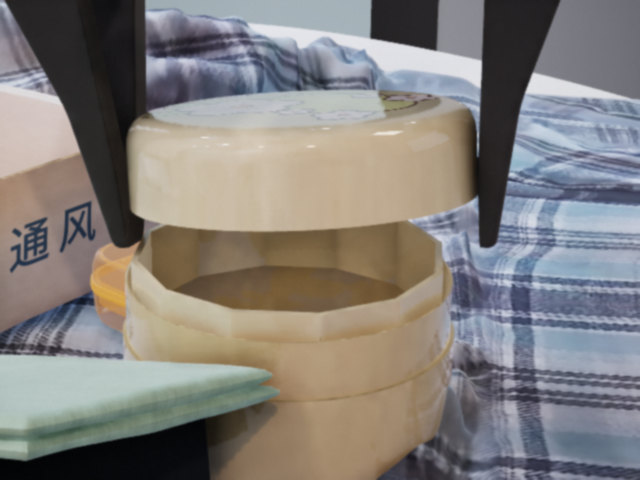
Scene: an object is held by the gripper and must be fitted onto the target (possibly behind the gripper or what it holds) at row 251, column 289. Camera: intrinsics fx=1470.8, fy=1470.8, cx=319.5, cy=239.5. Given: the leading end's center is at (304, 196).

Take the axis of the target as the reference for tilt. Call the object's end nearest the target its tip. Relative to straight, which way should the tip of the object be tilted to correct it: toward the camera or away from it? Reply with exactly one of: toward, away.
away
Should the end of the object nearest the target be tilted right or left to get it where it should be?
left
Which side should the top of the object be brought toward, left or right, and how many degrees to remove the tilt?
Right, 3°
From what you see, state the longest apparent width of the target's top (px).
312 px
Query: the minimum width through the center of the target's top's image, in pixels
117 px
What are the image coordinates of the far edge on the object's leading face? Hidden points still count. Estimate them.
(305, 168)
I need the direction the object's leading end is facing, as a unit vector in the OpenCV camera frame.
[0.04, 0.98, 0.21]
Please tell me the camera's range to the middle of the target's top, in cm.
32.2 cm
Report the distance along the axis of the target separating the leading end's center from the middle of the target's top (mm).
12.7 mm
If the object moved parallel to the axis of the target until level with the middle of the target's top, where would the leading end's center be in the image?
(303, 250)
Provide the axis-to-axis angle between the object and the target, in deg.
10 degrees
